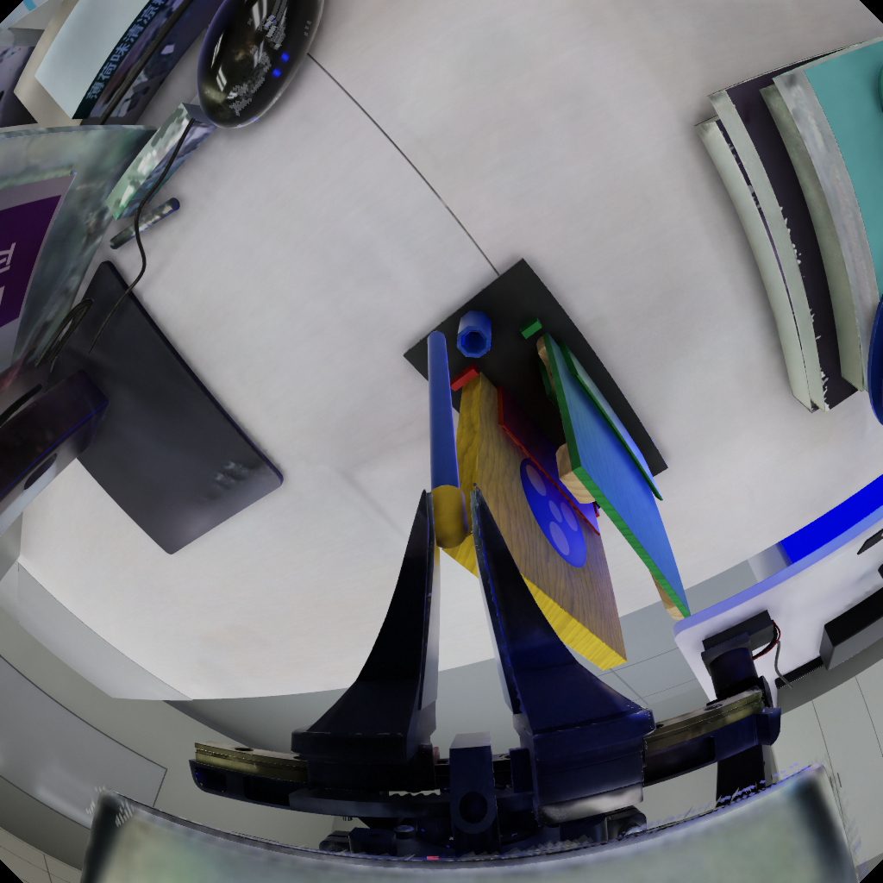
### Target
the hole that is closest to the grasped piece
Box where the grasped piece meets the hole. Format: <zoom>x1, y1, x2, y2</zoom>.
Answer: <zoom>370, 250, 520, 400</zoom>
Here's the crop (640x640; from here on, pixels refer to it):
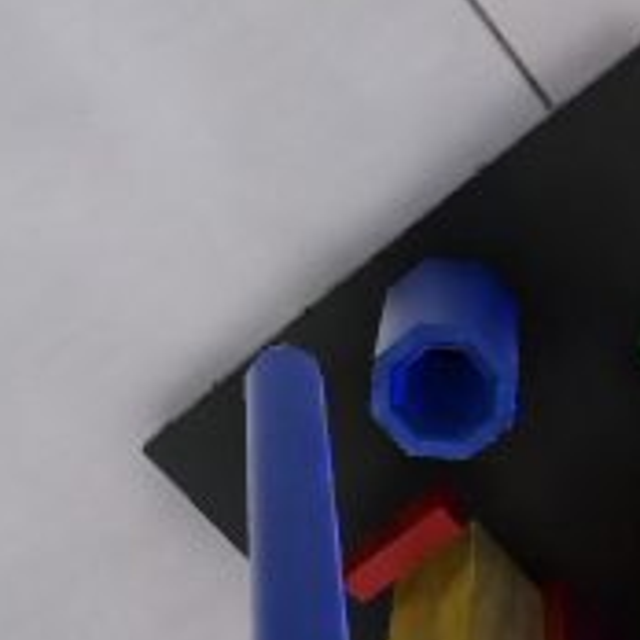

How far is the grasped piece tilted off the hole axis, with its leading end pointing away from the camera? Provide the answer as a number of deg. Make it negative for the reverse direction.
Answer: -6

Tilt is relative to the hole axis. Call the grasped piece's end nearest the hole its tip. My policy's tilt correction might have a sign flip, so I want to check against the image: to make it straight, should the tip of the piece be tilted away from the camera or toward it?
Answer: The tip should be tilted away from the camera.
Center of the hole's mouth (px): (443, 392)
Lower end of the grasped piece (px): (283, 368)
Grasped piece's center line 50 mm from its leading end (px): (297, 591)
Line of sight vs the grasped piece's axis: 27 degrees
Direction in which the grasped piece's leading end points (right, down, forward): [-0.04, -0.66, 0.75]
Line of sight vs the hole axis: 20 degrees
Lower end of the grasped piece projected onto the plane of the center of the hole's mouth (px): (284, 366)
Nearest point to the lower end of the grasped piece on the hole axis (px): (443, 395)
